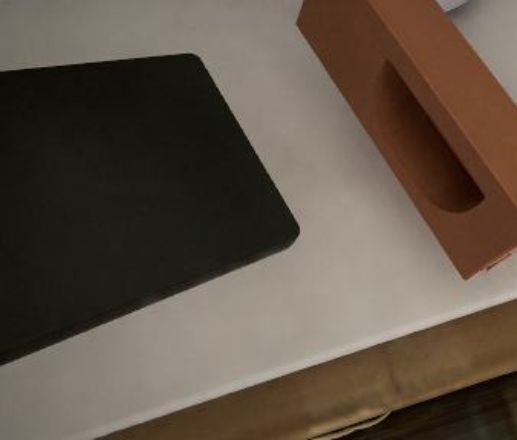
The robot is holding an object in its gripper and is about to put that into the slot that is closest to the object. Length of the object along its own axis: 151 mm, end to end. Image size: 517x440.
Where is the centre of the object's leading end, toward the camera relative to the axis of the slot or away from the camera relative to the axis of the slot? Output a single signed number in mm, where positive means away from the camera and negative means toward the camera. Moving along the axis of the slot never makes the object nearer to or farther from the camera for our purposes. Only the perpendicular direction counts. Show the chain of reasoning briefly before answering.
Leading end at (241, 160), slot at (417, 145)
Gap along the axis ≈ 42.7 mm
Pushed straight in, it lands at (412, 119)
Its miss has a component of 1.6 px toward the camera
Scale that way ≈ 3.04 px/mm
Offset = 1.6 / 3.04 = 0.5 mm
Final answer: -0.5

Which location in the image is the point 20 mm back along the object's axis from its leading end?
(116, 192)

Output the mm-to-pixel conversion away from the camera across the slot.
3.0
